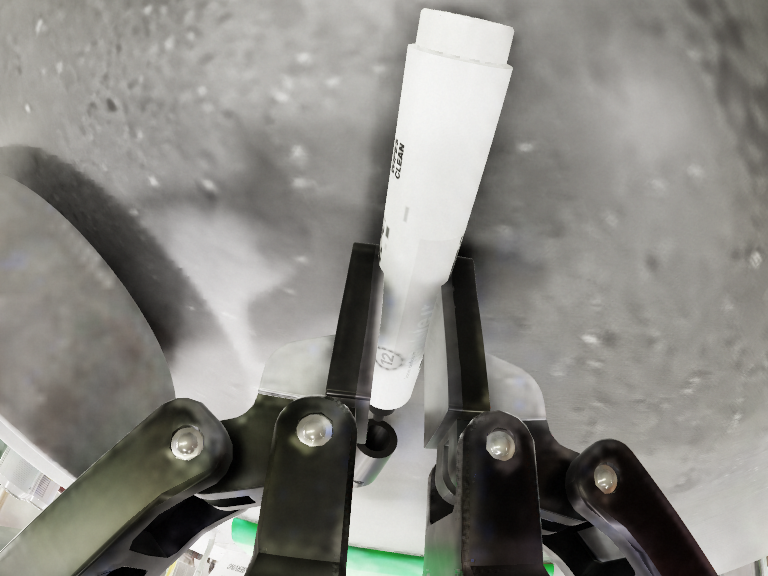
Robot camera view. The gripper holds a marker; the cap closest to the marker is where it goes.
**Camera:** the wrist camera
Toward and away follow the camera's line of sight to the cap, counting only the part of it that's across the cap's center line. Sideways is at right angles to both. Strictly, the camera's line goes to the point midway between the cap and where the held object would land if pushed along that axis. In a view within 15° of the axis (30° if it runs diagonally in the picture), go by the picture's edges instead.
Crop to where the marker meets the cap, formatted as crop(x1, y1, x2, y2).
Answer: crop(320, 360, 440, 480)
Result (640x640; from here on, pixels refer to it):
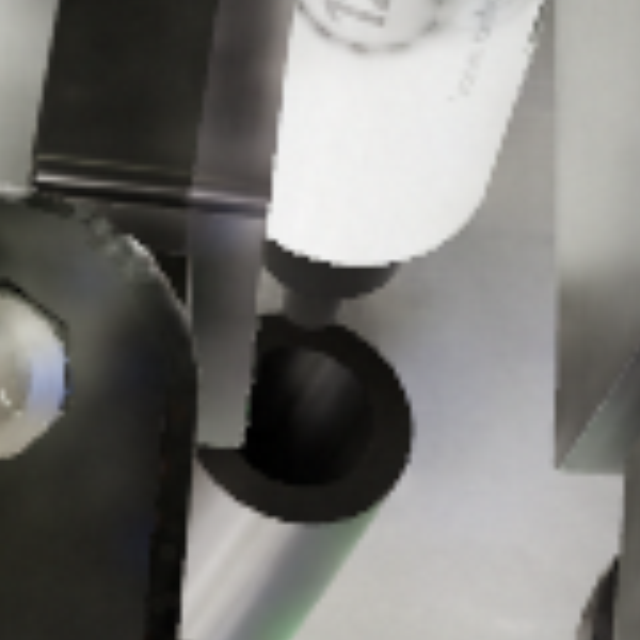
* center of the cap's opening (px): (299, 416)
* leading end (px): (308, 315)
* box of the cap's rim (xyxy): [222, 347, 374, 487]
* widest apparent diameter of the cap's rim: 156 px
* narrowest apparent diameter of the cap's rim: 134 px
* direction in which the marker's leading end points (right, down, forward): [-0.13, 0.73, 0.67]
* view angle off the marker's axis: 29°
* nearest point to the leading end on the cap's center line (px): (340, 351)
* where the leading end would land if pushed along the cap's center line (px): (269, 382)
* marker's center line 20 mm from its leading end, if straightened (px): (399, 156)
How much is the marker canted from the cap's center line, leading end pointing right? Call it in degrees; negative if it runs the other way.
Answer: 7
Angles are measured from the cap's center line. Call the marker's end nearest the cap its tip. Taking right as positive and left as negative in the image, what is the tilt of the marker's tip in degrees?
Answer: 7°
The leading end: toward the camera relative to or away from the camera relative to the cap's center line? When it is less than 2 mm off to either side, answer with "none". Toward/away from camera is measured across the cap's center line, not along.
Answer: none
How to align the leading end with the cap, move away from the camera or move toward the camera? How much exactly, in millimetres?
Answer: 1.1 mm toward
